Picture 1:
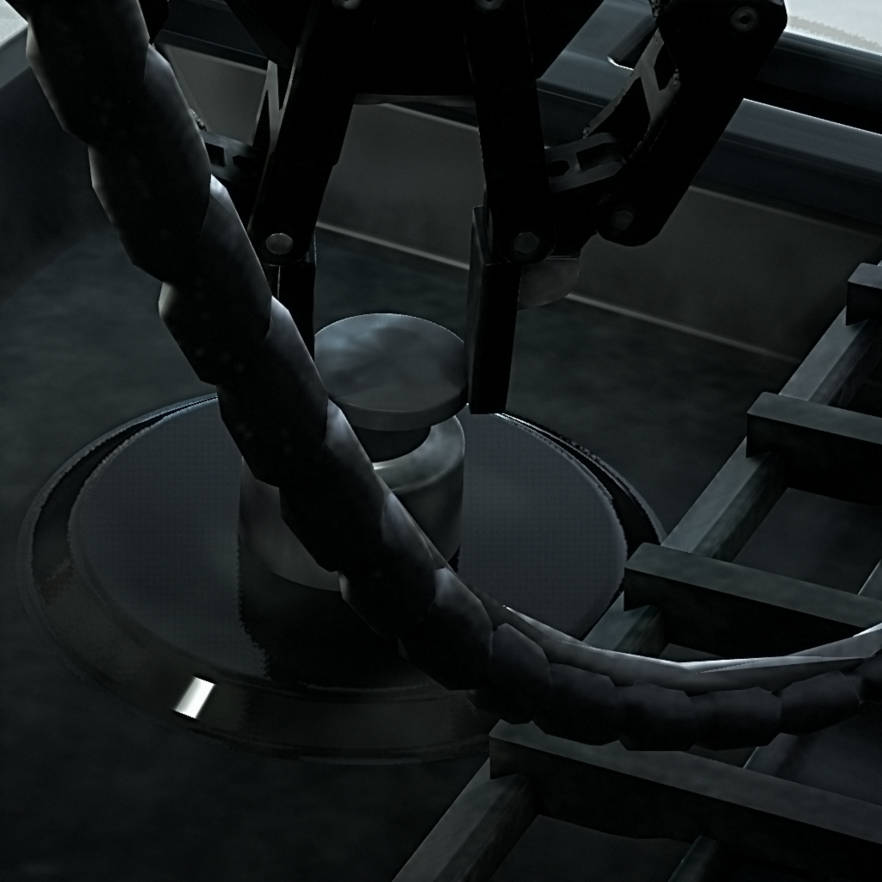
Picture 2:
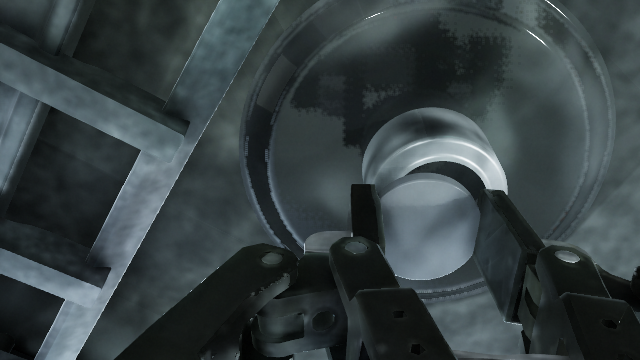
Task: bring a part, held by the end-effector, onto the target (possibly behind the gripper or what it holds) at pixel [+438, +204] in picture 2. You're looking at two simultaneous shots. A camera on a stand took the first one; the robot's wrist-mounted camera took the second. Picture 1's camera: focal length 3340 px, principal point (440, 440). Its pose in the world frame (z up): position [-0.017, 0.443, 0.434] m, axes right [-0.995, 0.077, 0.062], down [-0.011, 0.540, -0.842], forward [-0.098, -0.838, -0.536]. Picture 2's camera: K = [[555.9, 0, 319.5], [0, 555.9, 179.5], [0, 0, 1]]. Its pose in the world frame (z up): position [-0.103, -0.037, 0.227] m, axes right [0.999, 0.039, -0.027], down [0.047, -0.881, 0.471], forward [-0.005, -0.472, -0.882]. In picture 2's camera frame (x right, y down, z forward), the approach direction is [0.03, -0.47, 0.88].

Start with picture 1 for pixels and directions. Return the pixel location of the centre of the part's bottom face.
(387, 383)
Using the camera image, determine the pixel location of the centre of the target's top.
(355, 421)
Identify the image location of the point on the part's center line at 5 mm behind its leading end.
(388, 363)
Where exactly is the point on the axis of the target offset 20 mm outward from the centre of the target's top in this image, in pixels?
(360, 336)
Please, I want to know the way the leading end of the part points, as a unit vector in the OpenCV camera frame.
[-0.06, 0.81, 0.59]
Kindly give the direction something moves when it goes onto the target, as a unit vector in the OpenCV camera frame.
[-0.06, 0.84, 0.54]
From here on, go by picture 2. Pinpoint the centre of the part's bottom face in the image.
(421, 223)
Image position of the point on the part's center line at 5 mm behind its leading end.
(423, 231)
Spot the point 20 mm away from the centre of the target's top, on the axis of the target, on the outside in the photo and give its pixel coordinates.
(449, 240)
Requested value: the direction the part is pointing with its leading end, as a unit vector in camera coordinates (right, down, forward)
[0.02, -0.42, 0.91]
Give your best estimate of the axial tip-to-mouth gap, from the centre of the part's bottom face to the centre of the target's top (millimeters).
7.7 mm
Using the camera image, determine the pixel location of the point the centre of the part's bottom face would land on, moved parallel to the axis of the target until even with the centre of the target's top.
(417, 210)
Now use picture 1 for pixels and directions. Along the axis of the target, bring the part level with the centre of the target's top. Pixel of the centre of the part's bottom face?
(385, 416)
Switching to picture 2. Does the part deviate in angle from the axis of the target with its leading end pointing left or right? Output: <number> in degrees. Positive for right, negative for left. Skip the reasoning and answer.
-1.7
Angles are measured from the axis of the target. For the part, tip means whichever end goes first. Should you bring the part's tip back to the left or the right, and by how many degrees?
The right, 1.7°
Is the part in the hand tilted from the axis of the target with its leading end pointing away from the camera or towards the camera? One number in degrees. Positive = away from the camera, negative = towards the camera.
3.1
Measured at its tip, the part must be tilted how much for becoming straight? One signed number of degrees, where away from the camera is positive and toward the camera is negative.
-3.1°
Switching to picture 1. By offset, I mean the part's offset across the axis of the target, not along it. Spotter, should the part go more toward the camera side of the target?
Yes
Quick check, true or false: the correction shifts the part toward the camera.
True
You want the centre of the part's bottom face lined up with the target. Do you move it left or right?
Left
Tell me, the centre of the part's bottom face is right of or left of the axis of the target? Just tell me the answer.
Right
